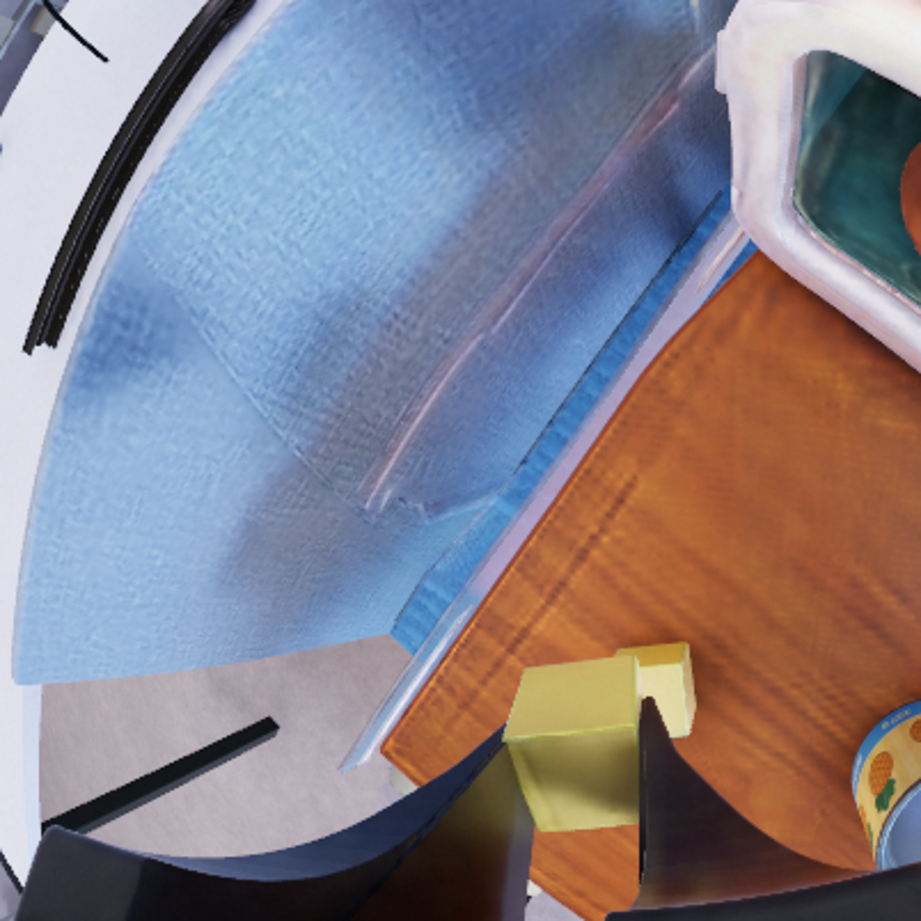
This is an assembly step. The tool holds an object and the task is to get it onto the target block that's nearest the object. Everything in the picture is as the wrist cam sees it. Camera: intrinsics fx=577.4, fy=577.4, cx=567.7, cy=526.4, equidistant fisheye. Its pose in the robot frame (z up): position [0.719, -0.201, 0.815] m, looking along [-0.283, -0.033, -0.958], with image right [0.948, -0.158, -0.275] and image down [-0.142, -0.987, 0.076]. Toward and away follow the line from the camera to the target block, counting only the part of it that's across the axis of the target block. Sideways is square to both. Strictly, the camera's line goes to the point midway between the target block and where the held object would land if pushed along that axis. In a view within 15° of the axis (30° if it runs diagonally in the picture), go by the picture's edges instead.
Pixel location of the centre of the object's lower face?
(591, 708)

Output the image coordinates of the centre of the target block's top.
(645, 704)

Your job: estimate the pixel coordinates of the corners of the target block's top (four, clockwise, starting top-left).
(600, 670), (681, 662), (690, 736), (611, 741)

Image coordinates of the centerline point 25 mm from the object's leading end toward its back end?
(584, 772)

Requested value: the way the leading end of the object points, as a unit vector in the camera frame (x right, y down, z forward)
[0.10, -0.32, 0.94]

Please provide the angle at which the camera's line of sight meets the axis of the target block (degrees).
23°

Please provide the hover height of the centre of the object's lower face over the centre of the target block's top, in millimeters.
58 mm

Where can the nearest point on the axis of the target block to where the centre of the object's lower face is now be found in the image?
(612, 780)

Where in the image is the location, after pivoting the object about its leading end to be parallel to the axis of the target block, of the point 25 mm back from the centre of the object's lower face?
(564, 749)

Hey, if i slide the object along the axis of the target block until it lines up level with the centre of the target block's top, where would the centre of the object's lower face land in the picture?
(630, 647)

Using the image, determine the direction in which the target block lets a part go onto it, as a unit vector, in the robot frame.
[0.00, 0.00, -1.00]

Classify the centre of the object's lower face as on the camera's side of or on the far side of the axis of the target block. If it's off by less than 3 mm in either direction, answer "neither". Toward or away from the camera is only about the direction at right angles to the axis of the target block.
camera's side

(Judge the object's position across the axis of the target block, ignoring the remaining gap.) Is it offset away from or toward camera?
Toward

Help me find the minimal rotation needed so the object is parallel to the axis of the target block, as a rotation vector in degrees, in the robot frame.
[-16, -7, 0]

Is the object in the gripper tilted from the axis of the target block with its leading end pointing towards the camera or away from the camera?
towards

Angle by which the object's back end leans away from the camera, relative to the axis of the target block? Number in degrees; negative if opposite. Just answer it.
9

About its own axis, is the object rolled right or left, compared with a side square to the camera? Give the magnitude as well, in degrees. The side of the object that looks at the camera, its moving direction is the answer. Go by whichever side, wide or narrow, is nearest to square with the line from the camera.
left, 16°

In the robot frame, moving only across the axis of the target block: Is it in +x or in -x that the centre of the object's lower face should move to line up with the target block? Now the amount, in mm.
+x, 3 mm

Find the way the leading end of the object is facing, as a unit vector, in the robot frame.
[-0.13, 0.27, -0.95]
